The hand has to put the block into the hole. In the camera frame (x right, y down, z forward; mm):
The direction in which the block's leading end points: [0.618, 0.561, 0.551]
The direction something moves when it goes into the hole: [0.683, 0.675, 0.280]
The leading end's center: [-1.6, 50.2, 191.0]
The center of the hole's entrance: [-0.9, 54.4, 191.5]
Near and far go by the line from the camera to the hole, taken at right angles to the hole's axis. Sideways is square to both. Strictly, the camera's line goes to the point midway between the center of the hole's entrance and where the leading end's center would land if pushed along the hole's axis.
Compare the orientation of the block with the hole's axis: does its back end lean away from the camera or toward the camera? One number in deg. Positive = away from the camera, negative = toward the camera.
-16
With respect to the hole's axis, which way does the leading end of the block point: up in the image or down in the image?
up
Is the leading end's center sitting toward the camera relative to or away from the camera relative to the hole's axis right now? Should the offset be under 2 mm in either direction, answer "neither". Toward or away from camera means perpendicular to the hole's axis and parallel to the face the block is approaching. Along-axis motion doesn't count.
neither
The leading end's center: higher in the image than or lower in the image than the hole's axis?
higher
